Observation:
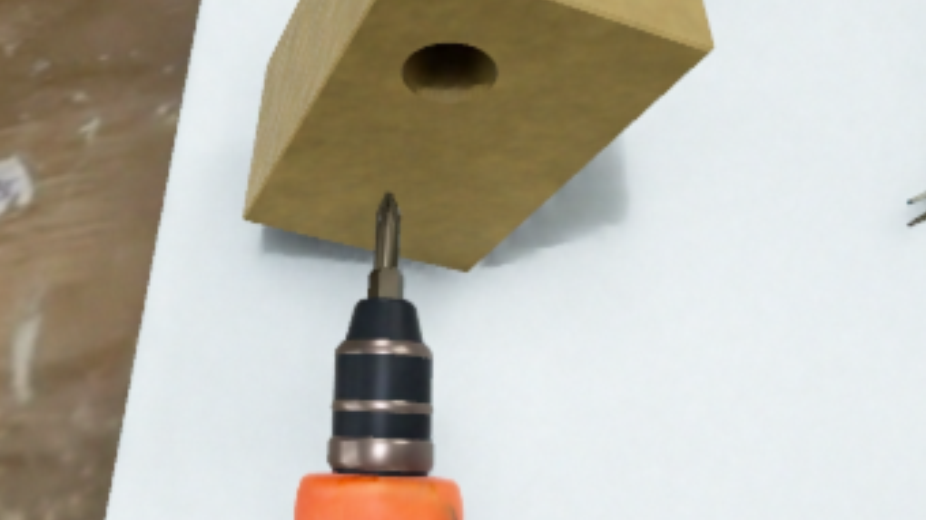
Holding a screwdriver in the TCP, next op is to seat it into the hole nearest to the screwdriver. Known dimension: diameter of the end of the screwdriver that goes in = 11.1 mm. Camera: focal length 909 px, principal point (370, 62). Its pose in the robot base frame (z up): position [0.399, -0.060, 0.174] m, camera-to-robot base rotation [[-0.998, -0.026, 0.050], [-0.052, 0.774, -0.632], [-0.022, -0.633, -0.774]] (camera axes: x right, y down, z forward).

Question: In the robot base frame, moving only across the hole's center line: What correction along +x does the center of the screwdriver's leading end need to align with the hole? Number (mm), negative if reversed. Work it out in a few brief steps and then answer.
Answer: Move right ≈ 7.0 mm, along [-1.00, 0.00, 0.01]
Move farther from the camera ≈ -6.7 mm, along [-0.01, 0.00, -1.00]
x: 7.0 × -1.0 + -6.7 × -0.01 = -6.9 mm
Final answer: -6.9
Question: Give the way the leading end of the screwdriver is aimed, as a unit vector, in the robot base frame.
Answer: [0.00, -0.96, 0.29]
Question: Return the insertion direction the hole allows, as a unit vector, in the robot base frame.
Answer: [0.00, -1.00, 0.00]
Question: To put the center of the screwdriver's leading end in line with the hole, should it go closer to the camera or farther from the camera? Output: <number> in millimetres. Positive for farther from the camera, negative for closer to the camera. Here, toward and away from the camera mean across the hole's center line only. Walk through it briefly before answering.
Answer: Leading end at (389, 192), hole at (449, 73)
Gap along the axis ≈ 13.2 mm
Pushed straight in, it lands at (393, 104)
Its miss has a component of 32.1 px farther from the camera
Scale that way ≈ 4.83 px/mm
Offset = 32.1 / 4.83 = 6.6 mm
Final answer: -6.6
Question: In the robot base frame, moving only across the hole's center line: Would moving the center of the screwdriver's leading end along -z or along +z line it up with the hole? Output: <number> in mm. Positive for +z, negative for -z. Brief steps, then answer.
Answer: Move right ≈ 7.0 mm, along [-1.00, 0.00, 0.01]
Move farther from the camera ≈ -6.7 mm, along [-0.01, 0.00, -1.00]
z: 7.0 × 0.01 + -6.7 × -1.0 = 6.8 mm
Final answer: 6.8
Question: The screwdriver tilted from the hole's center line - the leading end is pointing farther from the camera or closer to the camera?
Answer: closer
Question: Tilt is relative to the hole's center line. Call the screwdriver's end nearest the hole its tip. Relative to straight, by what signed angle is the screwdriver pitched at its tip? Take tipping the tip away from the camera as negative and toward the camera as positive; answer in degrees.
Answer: +17°
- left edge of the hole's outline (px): (401, 72)
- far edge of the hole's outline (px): (447, 102)
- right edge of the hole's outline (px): (497, 74)
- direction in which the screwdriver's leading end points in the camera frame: [0.04, -0.92, 0.38]
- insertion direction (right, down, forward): [0.05, -0.77, 0.63]
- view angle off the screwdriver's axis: 76 degrees
